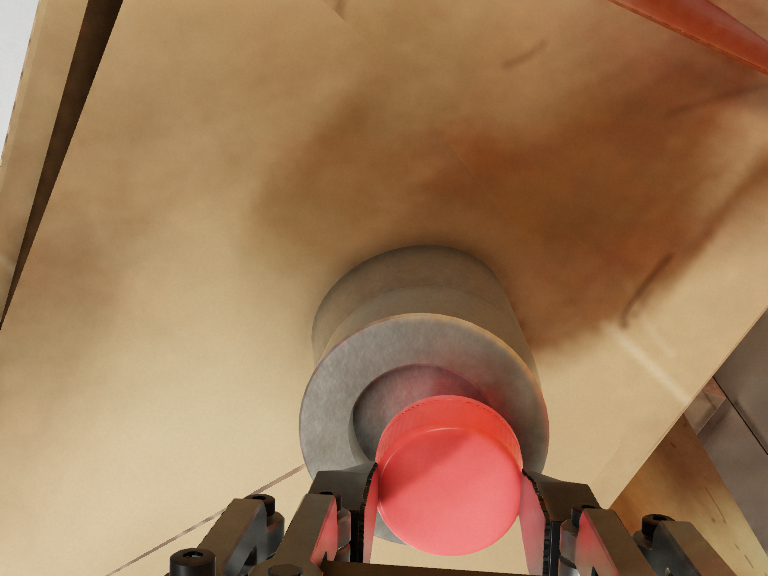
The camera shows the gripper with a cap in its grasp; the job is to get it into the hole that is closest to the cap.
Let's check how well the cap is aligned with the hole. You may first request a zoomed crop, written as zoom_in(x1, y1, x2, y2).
zoom_in(310, 170, 700, 560)
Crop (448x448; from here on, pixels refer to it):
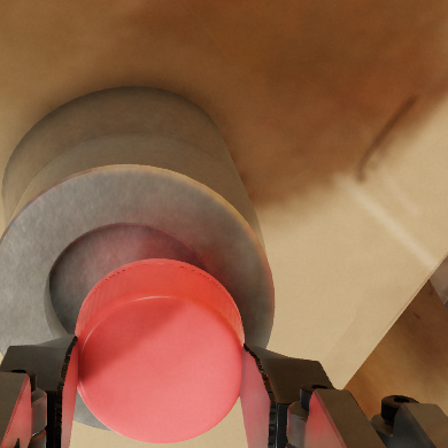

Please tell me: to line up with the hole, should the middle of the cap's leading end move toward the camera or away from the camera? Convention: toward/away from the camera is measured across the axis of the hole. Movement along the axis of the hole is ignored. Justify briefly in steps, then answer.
Leading end at (159, 334), hole at (129, 304)
Gap along the axis ≈ 5.7 mm
Pushed straight in, it lands at (159, 324)
Its miss has a component of 17.8 px away from the camera
Scale that way ≈ 3.78 px/mm
Offset = 17.8 / 3.78 = 4.7 mm
So: Toward

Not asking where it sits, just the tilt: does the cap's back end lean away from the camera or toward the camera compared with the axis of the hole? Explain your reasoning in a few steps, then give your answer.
If it were straight, the cap would be seen about 25° from end-on
It's seen about 28° from end-on
Its back end leans 28 - 25 = 3° away from the camera, so its leading end points toward the camera
So: Away
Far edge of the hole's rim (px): (123, 381)
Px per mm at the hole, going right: 4.1
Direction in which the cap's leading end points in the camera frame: [0.08, -0.28, 0.96]
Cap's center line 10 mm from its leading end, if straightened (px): (158, 353)
